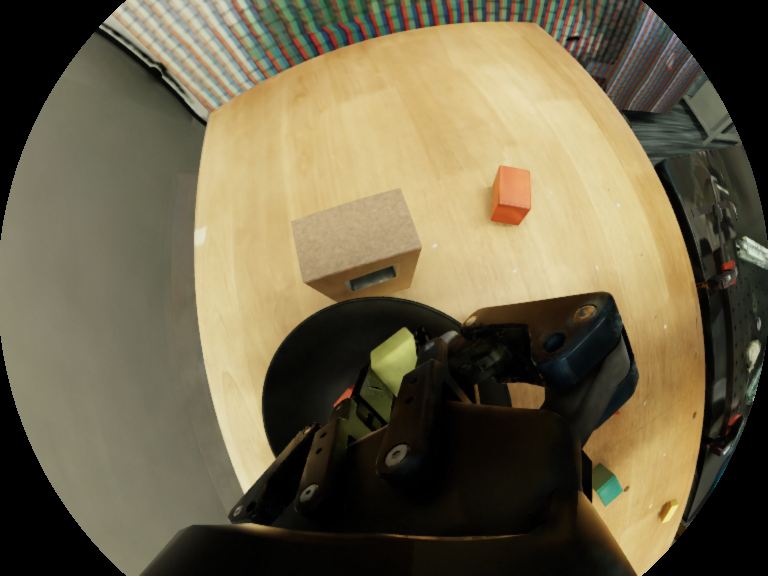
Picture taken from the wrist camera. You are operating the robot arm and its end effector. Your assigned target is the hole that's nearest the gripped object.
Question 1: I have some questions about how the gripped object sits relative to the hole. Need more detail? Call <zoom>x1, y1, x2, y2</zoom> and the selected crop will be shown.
<zoom>300, 240, 480, 420</zoom>
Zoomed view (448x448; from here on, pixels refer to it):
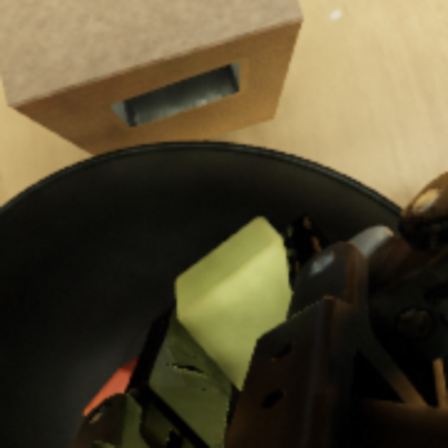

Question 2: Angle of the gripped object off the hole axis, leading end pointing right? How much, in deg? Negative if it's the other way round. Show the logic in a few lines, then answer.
Leading end at (220, 261)
20 mm back along its center line: (274, 323)
If it were straight, that would be at (245, 344)
The difference has a component of 34.9 px right
At about 4.35 px/mm, that's 34.9 / 4.35 = 8.0 mm
Its back end leans asin(8.0 / 20) = 24° that way, so its leading end points left
Final answer: -24

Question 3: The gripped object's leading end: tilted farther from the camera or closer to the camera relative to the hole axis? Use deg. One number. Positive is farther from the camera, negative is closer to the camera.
-14

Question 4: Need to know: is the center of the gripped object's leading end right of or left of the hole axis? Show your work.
Leading end at (220, 261), hole at (179, 98)
Gap along the axis ≈ 39.0 mm
Pushed straight in, it lands at (173, 100)
Its miss has a component of 6.5 px left
Scale that way ≈ 4.27 px/mm
Offset = 6.5 / 4.27 = 1.5 mm
Final answer: Left

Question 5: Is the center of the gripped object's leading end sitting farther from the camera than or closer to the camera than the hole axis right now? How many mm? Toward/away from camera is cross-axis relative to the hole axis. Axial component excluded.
Hard to tell from this view: somewhere between 2.0 mm closer and 9.0 mm farther. A closer look or another angle would help.

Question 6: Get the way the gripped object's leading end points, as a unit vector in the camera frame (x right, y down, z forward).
[-0.64, -0.77, -0.08]

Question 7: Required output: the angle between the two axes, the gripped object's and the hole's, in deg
27°
